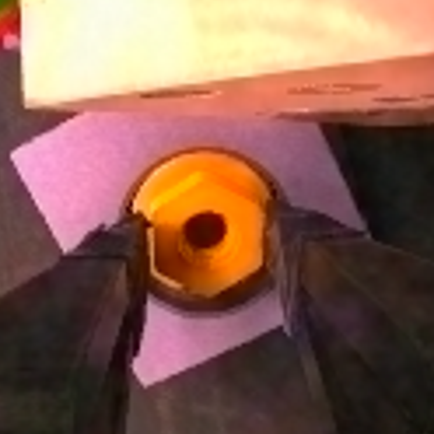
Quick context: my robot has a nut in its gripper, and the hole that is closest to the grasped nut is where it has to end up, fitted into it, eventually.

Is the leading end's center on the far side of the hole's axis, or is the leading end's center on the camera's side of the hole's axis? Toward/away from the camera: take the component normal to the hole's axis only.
Camera's side
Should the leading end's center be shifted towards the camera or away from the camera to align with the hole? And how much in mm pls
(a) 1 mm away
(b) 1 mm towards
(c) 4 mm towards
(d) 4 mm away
d
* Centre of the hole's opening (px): (206, 236)
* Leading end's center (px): (204, 223)
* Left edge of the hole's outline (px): (123, 249)
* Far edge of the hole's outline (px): (218, 312)
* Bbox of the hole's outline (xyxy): [122, 154, 288, 313]
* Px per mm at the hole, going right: 4.2
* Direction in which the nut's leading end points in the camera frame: [-0.01, -0.20, 0.98]
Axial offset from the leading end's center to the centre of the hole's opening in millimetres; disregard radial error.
Can't tell exactly at this size: about 1 to 19 mm. A closer look would settle it.
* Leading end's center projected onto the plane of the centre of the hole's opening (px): (203, 219)
